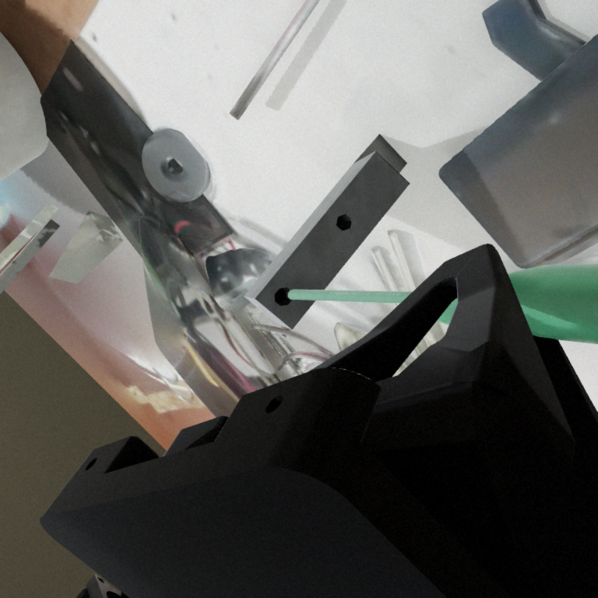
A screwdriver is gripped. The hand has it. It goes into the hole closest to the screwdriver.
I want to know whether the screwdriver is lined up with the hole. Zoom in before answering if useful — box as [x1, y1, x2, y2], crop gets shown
[260, 240, 360, 340]
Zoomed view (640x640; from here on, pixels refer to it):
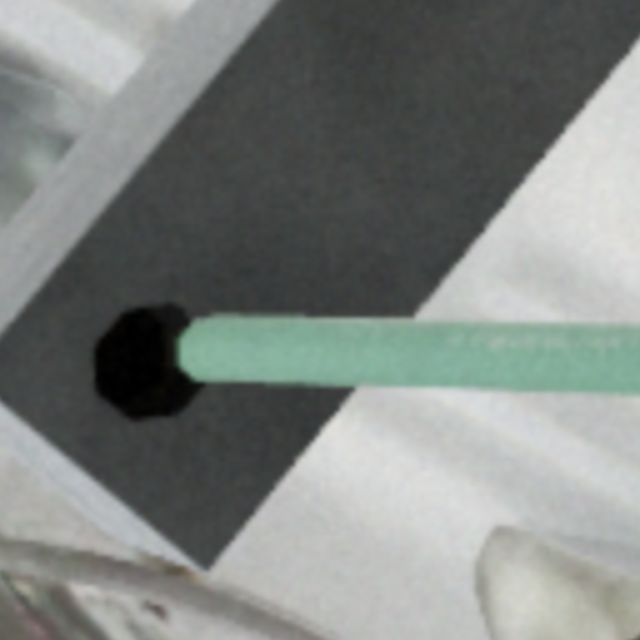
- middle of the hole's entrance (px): (153, 360)
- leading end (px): (207, 346)
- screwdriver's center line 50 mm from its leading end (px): (482, 358)
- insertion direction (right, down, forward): [-0.23, -0.04, 0.97]

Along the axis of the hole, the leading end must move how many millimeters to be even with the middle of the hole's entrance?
Can't tell exactly when looking along the axis: probably 9 to 41 mm. A side view would settle it.
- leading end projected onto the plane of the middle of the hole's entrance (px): (161, 340)

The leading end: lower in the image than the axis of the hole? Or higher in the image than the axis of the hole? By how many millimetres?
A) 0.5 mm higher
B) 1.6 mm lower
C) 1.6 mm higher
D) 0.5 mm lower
C

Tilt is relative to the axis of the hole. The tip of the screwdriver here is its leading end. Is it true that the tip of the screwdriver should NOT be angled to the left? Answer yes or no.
yes

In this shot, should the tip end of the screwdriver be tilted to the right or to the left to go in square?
It should be tilted to the right.
